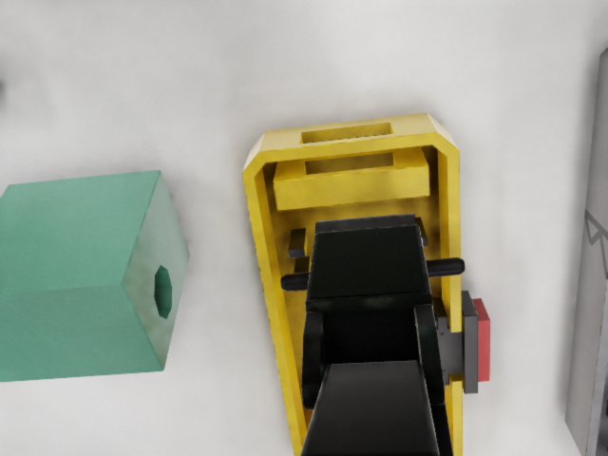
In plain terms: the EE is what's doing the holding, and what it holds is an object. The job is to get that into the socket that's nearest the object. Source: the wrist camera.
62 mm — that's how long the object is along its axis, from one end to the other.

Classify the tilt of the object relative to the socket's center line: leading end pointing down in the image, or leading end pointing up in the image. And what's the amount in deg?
down, 1°

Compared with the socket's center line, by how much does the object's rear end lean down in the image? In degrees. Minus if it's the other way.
-1

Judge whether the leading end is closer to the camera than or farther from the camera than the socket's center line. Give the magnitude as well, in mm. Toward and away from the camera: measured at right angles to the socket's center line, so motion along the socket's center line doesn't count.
farther, 2.4 mm

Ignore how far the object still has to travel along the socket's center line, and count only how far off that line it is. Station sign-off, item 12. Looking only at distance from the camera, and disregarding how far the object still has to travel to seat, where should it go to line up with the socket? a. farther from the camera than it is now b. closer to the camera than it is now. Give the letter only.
b

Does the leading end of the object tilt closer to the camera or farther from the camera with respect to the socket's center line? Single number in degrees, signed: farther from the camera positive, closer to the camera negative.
0

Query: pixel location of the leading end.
(281, 283)

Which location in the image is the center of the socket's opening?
(163, 292)

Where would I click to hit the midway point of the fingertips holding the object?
(374, 269)

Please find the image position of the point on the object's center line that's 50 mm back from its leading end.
(427, 268)

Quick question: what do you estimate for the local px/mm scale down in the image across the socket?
2.9

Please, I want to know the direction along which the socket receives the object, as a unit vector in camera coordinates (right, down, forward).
[-0.99, 0.09, 0.09]

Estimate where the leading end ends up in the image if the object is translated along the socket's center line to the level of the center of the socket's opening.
(165, 292)
